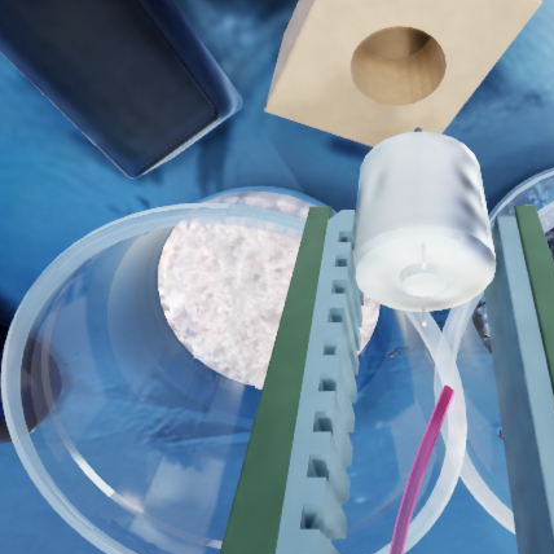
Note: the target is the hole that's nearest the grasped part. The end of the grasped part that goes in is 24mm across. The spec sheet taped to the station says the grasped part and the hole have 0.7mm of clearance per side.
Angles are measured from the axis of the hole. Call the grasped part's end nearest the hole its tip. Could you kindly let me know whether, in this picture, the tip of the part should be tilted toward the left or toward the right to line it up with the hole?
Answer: The tip should be tilted toward the left.
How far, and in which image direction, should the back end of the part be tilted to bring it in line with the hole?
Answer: 4° to the right
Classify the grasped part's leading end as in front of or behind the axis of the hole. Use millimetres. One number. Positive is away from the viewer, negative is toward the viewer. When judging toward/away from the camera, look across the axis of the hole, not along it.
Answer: 0.5
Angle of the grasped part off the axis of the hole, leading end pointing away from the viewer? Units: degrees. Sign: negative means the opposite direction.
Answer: 1
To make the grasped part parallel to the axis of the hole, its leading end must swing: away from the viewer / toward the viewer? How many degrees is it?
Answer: Toward, 1°
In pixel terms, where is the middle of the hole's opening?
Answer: [398, 68]
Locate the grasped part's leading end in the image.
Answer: [418, 130]
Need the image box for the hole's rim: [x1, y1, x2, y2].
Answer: [350, 26, 446, 105]
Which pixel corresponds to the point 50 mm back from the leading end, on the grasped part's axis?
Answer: [426, 369]
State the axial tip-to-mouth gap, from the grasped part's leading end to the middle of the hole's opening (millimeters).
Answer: 24.3 mm
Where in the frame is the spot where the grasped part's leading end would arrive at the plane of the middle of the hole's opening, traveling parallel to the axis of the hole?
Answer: [409, 68]
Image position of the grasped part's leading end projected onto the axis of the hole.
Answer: [405, 130]
